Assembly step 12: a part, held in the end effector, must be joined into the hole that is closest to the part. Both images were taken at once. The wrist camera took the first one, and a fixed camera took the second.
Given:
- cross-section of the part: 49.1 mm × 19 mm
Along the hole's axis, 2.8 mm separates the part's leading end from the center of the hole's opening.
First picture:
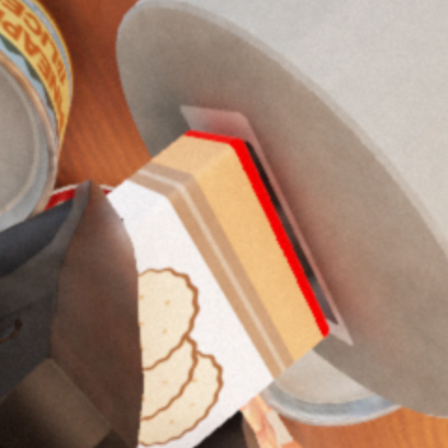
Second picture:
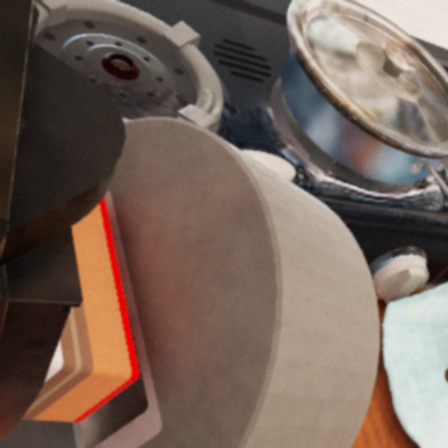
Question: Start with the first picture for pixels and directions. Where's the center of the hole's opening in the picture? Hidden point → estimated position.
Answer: (271, 233)

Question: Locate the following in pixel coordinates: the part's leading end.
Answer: (266, 234)

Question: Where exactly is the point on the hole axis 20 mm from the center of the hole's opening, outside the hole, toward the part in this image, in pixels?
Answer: (198, 296)

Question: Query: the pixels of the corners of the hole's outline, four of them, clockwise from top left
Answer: (194, 126), (251, 143), (341, 329), (285, 295)

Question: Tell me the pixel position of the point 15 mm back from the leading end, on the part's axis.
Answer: (207, 282)

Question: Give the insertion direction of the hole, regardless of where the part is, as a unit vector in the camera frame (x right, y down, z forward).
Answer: [0.76, -0.65, 0.05]

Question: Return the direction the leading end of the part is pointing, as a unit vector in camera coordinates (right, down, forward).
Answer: [0.77, -0.63, 0.07]

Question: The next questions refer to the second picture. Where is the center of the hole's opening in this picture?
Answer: (96, 328)

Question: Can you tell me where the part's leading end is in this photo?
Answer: (94, 301)

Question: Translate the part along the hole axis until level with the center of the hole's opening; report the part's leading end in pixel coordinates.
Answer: (106, 303)

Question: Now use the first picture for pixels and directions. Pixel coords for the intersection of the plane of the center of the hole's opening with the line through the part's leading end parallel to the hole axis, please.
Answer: (277, 225)

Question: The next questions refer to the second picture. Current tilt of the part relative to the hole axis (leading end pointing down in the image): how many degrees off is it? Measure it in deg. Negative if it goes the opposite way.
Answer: 1

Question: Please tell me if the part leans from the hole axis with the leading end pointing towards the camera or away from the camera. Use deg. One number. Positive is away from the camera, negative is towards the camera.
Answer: -1

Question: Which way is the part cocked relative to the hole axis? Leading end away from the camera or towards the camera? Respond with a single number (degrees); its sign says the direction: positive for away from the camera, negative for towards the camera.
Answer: -1

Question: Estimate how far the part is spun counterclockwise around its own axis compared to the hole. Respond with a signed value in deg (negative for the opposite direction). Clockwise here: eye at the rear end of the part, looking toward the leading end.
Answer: 1

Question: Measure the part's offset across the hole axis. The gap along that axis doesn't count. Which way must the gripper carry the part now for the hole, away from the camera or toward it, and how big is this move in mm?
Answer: Away from the camera, 1 mm.

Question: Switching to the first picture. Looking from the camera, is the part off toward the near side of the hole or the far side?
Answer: Near side

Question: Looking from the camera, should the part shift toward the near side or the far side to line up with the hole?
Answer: Far side
